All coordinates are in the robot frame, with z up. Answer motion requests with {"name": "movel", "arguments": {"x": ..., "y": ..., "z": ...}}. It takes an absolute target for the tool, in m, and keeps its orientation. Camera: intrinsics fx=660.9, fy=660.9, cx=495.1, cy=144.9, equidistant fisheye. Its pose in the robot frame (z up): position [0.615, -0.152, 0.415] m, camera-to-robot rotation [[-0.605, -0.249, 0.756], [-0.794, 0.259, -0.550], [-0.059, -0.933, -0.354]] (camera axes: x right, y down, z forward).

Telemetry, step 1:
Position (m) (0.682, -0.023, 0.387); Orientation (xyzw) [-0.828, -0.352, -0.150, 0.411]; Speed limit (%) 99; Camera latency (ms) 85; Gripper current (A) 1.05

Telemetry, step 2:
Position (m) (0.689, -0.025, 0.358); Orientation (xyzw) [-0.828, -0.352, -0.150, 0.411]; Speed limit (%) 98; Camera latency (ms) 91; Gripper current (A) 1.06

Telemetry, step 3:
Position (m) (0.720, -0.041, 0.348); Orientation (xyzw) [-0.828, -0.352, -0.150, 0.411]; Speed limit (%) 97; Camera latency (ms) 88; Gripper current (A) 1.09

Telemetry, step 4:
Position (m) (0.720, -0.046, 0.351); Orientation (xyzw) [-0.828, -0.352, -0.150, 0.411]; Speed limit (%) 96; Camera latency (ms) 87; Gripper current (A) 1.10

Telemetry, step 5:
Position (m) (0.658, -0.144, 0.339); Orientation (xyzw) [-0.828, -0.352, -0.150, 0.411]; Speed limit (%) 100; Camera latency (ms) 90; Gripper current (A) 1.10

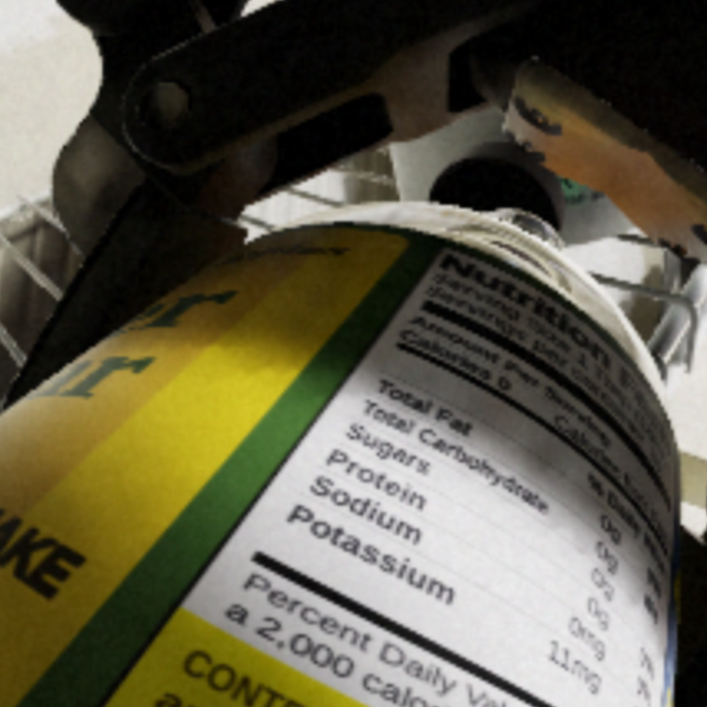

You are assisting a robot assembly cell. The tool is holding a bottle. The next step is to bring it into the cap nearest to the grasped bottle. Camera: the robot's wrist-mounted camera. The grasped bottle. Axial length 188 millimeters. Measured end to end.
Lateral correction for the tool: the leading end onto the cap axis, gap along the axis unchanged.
{"name": "movel", "arguments": {"x": 0.663, "y": -0.141, "z": 0.346}}
